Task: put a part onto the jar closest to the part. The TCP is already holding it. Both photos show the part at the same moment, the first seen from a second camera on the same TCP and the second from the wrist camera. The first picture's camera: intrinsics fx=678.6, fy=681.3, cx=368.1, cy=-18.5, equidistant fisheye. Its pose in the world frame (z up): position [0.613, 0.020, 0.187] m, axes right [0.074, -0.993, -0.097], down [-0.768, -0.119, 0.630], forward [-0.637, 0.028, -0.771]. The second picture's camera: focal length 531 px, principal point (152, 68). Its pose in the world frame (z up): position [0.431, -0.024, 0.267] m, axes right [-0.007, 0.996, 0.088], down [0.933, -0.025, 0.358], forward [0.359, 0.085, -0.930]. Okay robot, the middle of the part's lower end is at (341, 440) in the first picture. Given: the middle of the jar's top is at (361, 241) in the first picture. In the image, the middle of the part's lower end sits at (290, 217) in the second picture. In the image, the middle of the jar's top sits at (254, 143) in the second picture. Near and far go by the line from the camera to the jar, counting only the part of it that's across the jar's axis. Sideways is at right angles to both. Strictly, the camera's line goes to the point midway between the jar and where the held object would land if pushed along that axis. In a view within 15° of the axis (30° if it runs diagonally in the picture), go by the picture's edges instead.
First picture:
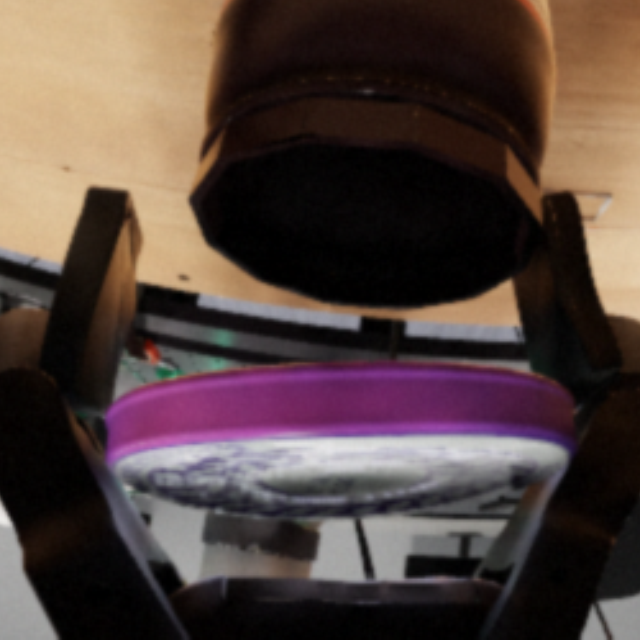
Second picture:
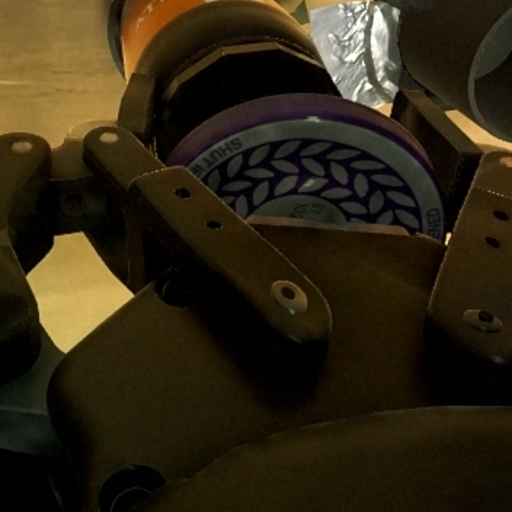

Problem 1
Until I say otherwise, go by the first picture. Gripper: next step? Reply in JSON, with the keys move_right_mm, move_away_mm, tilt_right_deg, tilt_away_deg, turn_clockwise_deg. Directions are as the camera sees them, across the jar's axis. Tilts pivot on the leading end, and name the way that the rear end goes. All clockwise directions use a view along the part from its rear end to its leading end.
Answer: {"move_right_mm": -0.6, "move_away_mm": 0.5, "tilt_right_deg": -9, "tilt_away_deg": 3, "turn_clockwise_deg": 0}
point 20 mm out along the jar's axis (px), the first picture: (348, 349)
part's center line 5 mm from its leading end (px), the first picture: (342, 471)
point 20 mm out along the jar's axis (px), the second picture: (274, 180)
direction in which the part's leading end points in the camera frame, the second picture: [0.07, -0.41, 0.91]
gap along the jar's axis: 35 mm
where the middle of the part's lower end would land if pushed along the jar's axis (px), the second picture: (252, 145)
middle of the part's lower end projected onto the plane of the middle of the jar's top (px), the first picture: (365, 240)

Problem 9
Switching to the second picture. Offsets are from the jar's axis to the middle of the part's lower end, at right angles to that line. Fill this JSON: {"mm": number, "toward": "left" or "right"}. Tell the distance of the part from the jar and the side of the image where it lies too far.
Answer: {"mm": 1, "toward": "left"}
